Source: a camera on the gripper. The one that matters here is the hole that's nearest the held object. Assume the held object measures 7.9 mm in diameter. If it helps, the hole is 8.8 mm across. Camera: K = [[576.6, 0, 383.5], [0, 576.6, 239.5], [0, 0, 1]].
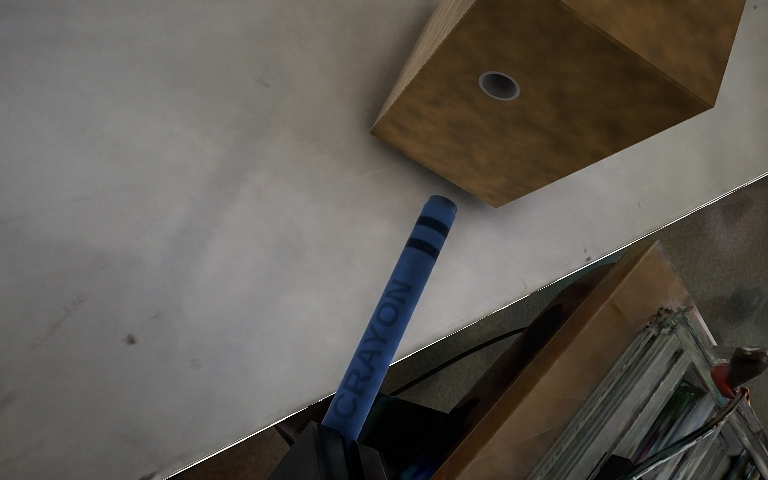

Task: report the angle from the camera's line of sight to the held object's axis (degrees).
67
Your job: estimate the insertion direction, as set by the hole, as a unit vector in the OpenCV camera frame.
[0.41, -0.86, 0.30]
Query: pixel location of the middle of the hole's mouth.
[499, 86]
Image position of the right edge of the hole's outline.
[516, 93]
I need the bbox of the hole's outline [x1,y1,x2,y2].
[481, 73, 516, 98]
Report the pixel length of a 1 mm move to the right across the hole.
4.1
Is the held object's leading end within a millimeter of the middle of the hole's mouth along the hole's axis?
No
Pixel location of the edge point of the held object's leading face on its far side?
[441, 208]
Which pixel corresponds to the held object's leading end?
[443, 202]
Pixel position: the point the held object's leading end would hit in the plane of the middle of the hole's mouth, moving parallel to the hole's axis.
[491, 96]
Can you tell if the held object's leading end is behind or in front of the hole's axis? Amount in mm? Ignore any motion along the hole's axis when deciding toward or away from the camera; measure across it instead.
5.2 mm behind
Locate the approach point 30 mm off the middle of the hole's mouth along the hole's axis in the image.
[452, 189]
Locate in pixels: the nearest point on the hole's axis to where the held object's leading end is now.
[450, 195]
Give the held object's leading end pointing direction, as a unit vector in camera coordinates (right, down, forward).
[0.42, -0.86, 0.30]
